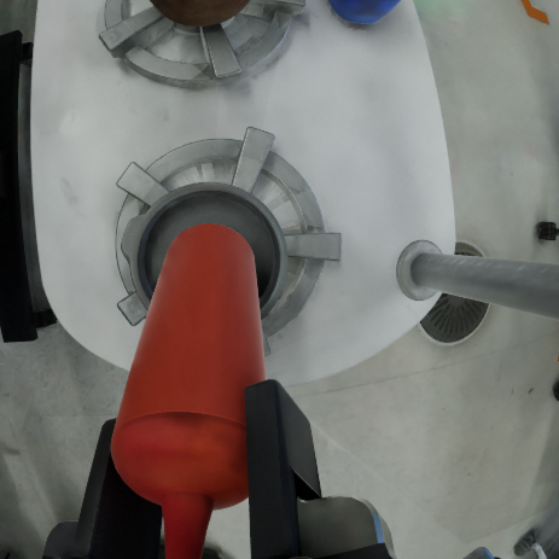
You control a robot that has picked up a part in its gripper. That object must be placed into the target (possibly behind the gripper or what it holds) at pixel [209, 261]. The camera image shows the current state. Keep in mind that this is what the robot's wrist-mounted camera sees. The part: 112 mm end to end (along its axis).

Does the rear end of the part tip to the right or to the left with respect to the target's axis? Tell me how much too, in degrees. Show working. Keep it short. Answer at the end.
Leading end at (210, 262)
50 mm back along its center line: (200, 353)
If it were straight, that would be at (210, 277)
The difference has a component of 11.0 px to the left
At about 3.81 px/mm, that's 11.0 / 3.81 = 2.9 mm
Its rear end leans asin(2.9 / 50) = 3° that way, so its leading end points to the right
Answer: 3 degrees left

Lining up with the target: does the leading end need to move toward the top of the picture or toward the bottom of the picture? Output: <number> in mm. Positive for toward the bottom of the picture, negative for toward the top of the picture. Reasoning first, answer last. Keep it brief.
Leading end at (210, 262), target at (209, 261)
Gap along the axis ≈ 8.5 mm
Pushed straight in, it lands at (210, 260)
Its miss has a component of 1.1 px toward the top of the picture
Scale that way ≈ 2.44 px/mm
Offset = 1.1 / 2.44 = 0.5 mm
Answer: 0.5

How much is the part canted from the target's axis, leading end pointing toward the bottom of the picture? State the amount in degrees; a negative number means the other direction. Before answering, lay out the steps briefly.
Leading end at (210, 262)
50 mm back along its center line: (200, 353)
If it were straight, that would be at (210, 277)
The difference has a component of 80.3 px toward the bottom of the picture
At about 3.7 px/mm, that's 80.3 / 3.7 = 21.7 mm
Its rear end leans asin(21.7 / 50) = 26° that way, so its leading end points toward the top of the picture
Answer: -26

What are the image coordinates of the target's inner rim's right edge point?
(279, 261)

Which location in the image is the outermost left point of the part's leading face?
(166, 261)

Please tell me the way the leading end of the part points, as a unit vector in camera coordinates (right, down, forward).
[0.00, -0.53, 0.85]

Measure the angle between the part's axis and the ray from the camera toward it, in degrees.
30
